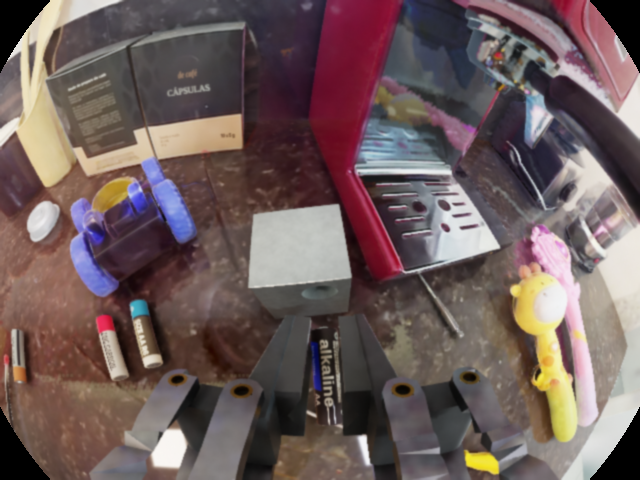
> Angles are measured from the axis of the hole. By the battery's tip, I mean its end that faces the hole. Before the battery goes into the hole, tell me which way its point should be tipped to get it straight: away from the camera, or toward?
Away
